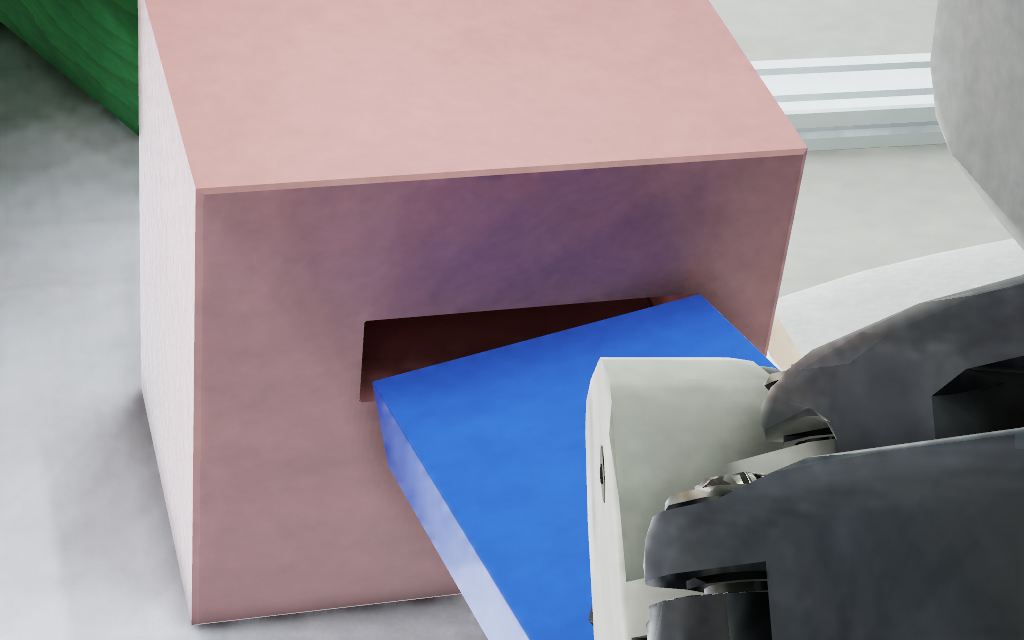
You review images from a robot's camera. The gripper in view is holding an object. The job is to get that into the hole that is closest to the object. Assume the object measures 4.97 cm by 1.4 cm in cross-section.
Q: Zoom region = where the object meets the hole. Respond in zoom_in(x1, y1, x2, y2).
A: zoom_in(180, 90, 730, 640)
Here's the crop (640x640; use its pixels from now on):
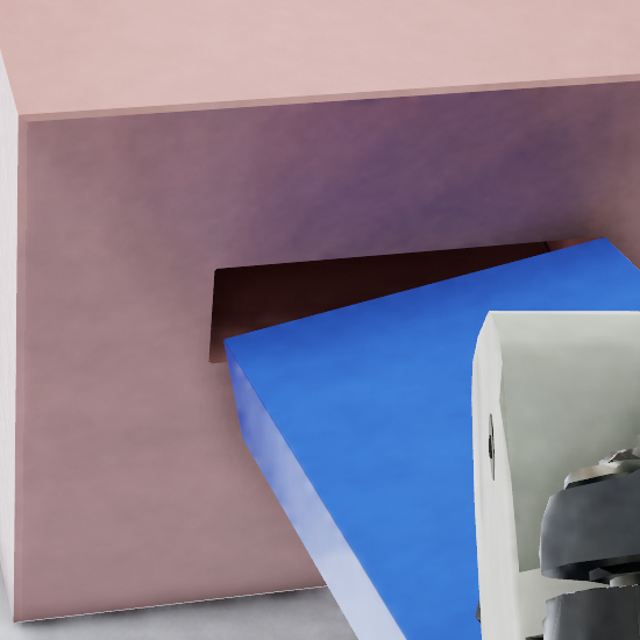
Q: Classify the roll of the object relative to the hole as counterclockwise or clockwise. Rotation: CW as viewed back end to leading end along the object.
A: Counterclockwise
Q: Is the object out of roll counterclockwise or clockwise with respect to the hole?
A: Counterclockwise
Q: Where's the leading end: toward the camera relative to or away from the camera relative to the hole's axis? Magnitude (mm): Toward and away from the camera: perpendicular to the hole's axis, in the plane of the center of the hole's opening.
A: 0.5 mm away
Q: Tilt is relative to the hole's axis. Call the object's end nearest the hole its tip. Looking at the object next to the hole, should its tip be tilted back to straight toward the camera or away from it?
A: Its tip should be tilted back toward the camera.
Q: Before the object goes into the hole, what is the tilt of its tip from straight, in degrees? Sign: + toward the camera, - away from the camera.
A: -13°
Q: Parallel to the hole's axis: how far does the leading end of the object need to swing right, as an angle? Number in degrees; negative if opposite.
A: 7
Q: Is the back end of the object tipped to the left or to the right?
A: right
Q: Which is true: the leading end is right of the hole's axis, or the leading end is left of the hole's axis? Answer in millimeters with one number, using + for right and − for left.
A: 0.1
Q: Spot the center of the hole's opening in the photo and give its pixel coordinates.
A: (408, 299)
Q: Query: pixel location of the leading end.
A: (425, 337)
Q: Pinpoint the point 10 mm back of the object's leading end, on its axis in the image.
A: (450, 369)
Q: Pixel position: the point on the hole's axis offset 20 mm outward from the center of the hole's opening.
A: (452, 399)
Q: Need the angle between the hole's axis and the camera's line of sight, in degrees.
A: 41
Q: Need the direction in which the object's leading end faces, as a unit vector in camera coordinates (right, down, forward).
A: [-0.29, -0.36, 0.89]
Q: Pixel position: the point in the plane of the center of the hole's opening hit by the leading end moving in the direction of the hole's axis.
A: (410, 302)
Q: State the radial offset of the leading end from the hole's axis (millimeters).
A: 0.5
